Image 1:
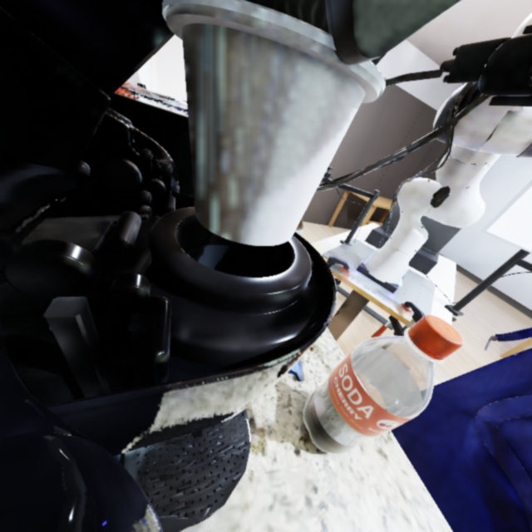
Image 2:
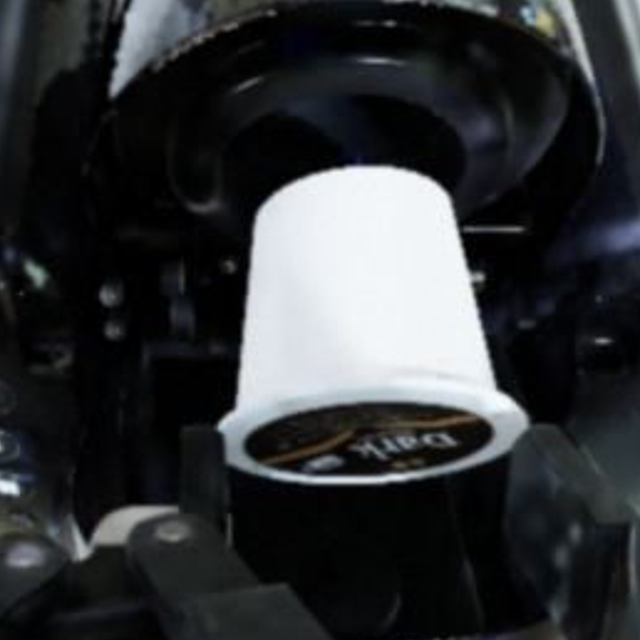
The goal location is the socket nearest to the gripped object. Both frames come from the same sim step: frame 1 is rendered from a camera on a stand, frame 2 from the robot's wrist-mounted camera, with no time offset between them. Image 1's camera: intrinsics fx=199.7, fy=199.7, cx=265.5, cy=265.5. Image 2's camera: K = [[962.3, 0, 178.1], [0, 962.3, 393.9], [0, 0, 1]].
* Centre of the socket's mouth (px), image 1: (239, 238)
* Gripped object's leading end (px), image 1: (246, 219)
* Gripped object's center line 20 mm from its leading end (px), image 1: (259, 160)
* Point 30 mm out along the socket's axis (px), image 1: (259, 158)
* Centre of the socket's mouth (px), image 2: (336, 178)
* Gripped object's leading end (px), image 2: (351, 221)
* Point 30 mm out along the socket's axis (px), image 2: (345, 319)
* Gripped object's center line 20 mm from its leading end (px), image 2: (358, 320)
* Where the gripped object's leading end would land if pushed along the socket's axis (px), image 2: (348, 177)
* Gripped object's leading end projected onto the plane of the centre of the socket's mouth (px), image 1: (241, 241)
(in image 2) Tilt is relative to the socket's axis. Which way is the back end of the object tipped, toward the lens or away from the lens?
Away from the lens
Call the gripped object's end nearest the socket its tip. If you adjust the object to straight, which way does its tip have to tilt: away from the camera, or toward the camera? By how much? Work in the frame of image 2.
Away from the camera, 3 degrees
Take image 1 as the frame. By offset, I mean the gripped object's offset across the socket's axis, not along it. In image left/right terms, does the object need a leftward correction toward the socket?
Yes
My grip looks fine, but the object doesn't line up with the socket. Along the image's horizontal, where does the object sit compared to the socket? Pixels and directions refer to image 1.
To the right of it.
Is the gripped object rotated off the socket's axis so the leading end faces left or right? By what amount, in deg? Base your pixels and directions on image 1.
2 degrees right
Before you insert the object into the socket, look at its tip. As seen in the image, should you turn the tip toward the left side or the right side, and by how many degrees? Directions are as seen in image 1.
The left side, 2 degrees
